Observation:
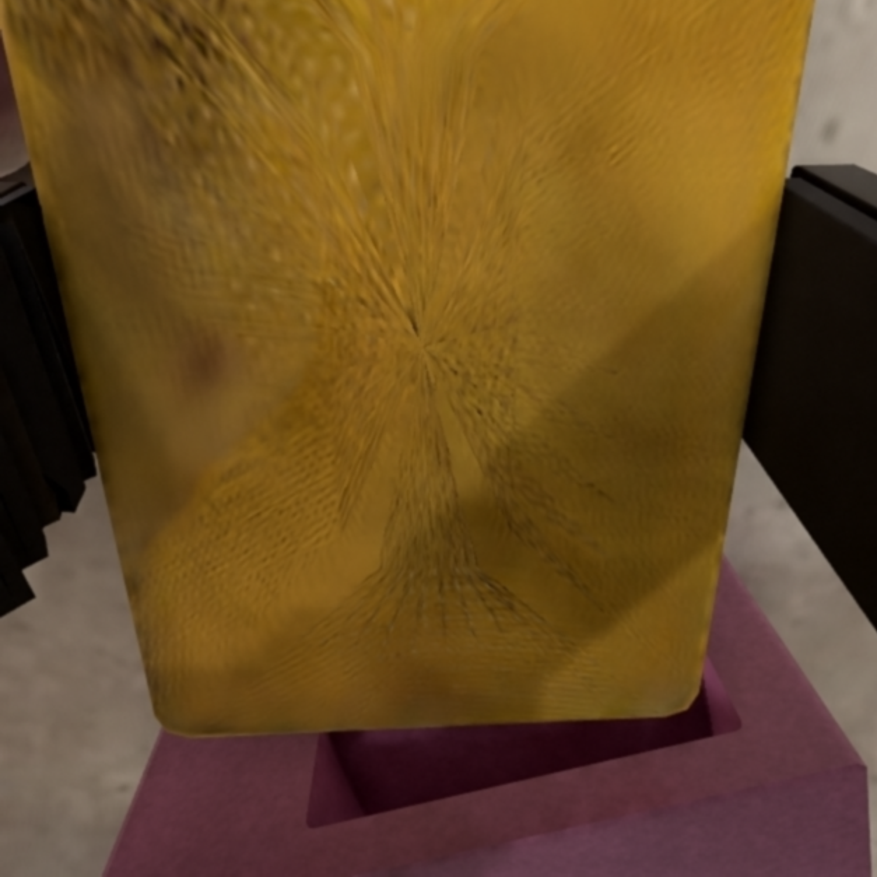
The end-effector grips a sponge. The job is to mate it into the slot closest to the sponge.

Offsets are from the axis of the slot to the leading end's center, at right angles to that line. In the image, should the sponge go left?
No
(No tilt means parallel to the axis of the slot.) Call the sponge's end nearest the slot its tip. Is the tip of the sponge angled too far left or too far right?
Too far left
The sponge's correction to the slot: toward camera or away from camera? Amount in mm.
Away from camera, 10 mm.
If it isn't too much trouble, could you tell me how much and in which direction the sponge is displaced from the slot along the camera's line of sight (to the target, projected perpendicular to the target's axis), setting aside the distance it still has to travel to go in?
10 mm toward the camera
